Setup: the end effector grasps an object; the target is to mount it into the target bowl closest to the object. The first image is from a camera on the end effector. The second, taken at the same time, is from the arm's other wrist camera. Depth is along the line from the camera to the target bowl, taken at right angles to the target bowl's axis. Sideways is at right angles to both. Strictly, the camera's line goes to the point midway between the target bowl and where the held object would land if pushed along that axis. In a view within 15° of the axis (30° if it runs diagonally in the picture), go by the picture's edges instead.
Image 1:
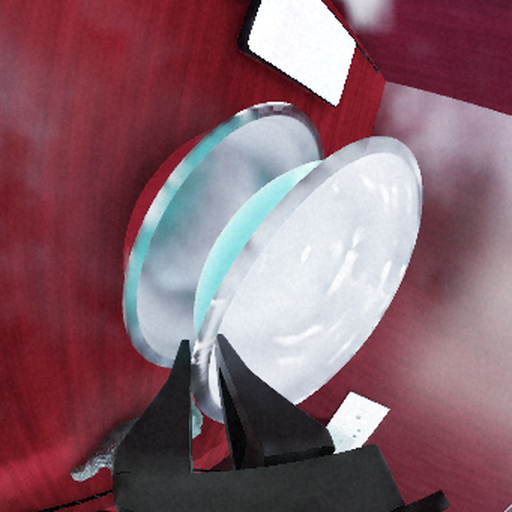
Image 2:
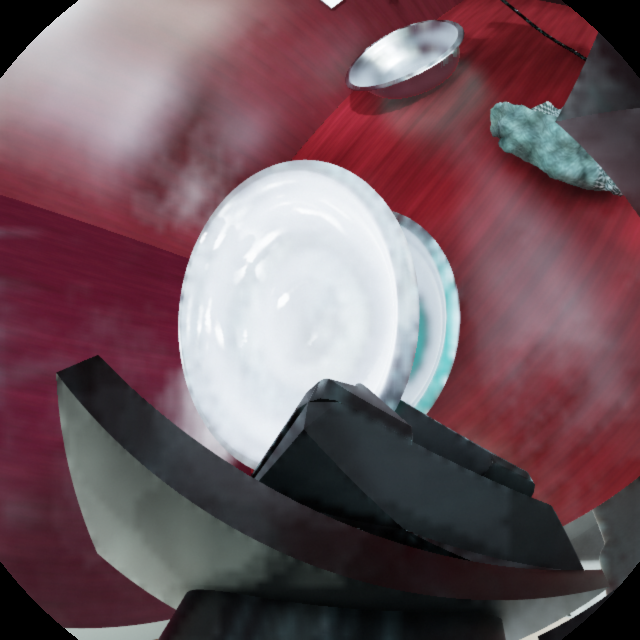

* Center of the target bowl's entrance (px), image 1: [250, 249]
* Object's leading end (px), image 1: [278, 261]
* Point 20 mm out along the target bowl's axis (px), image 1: [275, 263]
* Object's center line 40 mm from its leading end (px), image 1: [328, 294]
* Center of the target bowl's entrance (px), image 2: [327, 324]
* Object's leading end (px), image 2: [304, 319]
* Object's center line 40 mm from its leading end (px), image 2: [259, 315]
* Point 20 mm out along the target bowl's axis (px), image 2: [307, 318]
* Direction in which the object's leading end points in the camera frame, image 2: [0.58, 0.05, 0.82]
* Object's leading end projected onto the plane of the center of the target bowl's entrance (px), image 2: [325, 325]
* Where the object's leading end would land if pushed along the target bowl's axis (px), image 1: [251, 246]

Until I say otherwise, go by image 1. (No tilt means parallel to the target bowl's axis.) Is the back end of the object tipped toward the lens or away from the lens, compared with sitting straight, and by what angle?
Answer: Toward the lens, 12°

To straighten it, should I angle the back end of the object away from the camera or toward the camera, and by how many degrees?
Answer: Away from the camera, 12 degrees

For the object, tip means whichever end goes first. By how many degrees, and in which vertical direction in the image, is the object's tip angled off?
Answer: 5° up

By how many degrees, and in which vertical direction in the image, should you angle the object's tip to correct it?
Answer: 5° down

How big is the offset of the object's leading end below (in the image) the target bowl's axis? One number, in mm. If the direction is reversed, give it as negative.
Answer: -1.9

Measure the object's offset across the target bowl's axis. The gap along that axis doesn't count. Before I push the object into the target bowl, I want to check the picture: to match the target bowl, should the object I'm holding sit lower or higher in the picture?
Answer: lower
